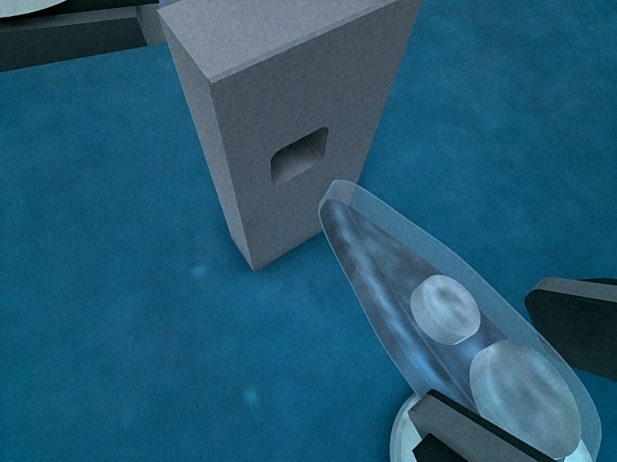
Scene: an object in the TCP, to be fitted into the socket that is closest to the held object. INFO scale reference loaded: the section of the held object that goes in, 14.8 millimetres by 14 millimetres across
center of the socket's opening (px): (299,157)
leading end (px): (327,192)
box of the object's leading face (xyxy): [314, 176, 340, 207]
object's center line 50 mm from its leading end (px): (456,336)
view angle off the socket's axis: 64 deg
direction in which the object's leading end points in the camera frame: [-0.61, -0.73, 0.29]
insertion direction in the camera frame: [-0.56, -0.78, 0.28]
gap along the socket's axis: 13.8 mm
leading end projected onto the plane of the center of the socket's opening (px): (299,156)

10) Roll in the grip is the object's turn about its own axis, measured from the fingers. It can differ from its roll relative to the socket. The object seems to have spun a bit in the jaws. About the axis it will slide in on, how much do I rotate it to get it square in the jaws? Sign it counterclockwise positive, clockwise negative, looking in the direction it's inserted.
22°

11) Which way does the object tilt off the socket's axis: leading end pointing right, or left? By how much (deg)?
left, 4 deg

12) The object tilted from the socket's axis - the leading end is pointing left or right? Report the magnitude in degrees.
left, 4 deg

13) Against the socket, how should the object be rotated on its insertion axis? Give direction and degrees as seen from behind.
Anticlockwise 25°

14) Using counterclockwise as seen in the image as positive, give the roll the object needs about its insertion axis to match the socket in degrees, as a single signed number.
25

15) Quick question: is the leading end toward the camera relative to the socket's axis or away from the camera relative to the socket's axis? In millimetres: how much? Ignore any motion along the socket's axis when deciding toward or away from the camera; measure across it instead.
toward, 0.2 mm
